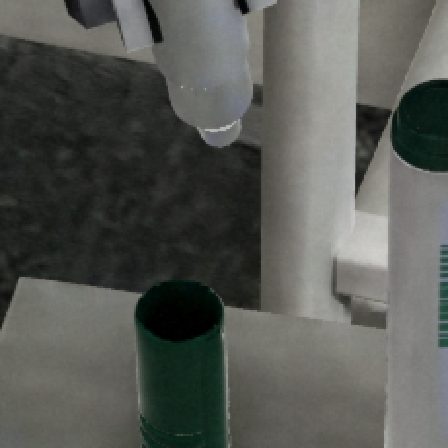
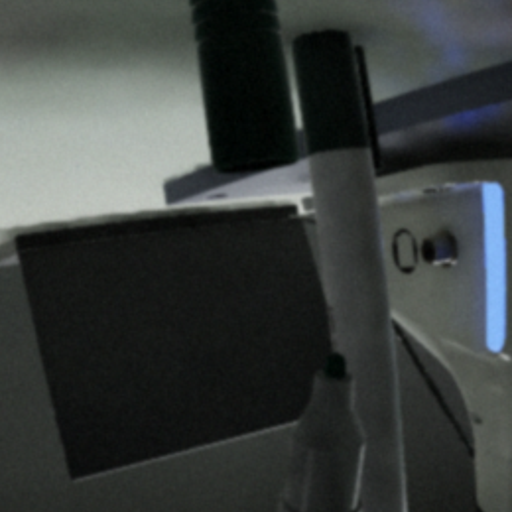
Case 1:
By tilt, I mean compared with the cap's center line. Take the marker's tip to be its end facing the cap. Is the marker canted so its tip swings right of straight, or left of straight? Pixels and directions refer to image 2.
Right
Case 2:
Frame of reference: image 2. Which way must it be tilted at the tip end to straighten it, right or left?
left
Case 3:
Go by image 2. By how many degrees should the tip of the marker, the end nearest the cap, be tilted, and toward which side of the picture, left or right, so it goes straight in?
11.0° to the left
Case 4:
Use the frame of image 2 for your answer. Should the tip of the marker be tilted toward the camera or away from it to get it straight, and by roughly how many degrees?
Away from the camera, 10.8°
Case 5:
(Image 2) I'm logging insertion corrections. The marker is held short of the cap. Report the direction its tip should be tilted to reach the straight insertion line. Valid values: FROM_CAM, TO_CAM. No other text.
FROM_CAM
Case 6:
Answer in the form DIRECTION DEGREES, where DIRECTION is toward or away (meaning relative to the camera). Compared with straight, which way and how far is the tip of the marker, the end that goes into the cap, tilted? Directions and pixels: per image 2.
toward 10.8
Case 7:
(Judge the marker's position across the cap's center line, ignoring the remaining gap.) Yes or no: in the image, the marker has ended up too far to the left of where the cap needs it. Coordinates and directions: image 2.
No
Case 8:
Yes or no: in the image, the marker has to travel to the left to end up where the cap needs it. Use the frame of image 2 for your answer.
Yes
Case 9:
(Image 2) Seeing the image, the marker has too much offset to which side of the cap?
The right
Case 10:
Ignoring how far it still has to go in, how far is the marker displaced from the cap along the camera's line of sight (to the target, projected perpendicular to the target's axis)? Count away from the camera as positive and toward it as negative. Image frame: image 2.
-2.8 mm
